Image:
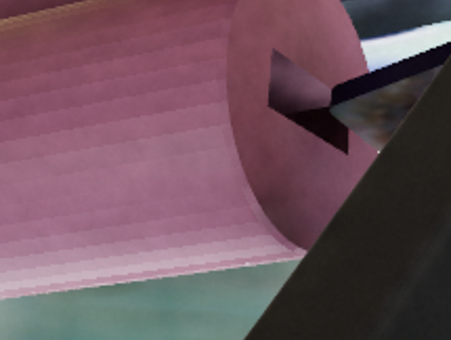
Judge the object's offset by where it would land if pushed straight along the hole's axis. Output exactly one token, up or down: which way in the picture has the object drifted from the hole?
down
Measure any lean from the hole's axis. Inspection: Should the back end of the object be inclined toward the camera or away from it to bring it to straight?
The back end should be inclined 5.9° away from the camera.
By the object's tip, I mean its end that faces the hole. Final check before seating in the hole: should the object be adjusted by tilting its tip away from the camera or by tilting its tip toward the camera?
It should be adjusted by tilting its tip 5.9° toward the camera.
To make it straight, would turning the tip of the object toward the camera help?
Yes
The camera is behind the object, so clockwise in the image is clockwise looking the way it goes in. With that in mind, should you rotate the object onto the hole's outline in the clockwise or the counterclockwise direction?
Rotate it in the counterclockwise direction.
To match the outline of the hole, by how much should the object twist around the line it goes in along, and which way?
Anticlockwise, 13.1°.
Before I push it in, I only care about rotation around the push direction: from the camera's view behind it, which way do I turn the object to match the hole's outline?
Counterclockwise
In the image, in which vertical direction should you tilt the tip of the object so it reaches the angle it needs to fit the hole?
Up
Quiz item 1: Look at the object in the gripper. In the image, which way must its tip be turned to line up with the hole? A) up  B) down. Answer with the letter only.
A
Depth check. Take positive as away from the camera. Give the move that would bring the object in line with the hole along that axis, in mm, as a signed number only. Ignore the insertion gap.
-2.4
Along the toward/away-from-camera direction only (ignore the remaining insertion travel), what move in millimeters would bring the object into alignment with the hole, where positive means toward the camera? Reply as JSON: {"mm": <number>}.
{"mm": 2.4}
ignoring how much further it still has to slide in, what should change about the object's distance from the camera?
make it closer
